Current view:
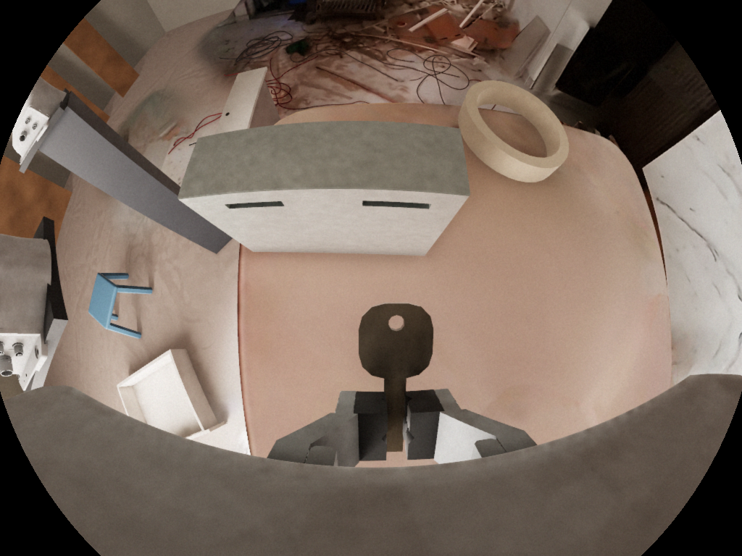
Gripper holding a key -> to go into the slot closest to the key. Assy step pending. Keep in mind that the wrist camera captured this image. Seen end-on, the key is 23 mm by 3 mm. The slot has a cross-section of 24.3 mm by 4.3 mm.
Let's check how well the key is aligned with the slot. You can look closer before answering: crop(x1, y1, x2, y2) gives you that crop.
crop(120, 136, 540, 556)
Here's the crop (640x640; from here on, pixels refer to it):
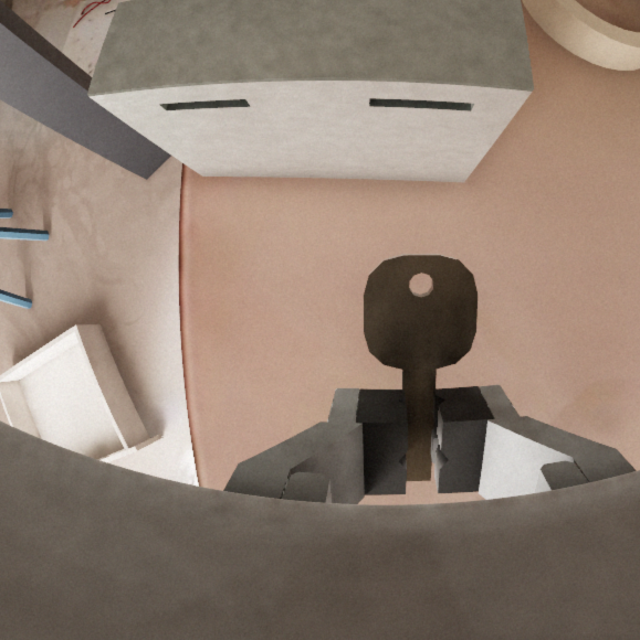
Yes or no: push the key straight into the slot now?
No. Tilt the key's rear end 11° nearer to the camera, pivoting on its leading end. Move the key 4 mm further from the camera. Then push it straight in.
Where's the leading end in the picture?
[421, 254]
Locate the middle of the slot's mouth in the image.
[421, 104]
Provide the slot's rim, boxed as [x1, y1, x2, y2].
[369, 98, 474, 111]
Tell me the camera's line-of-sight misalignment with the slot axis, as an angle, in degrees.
64°
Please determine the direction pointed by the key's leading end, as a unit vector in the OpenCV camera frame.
[0.00, -1.00, -0.01]
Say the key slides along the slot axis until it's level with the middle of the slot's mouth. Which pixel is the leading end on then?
[422, 96]
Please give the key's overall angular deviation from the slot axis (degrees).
11°
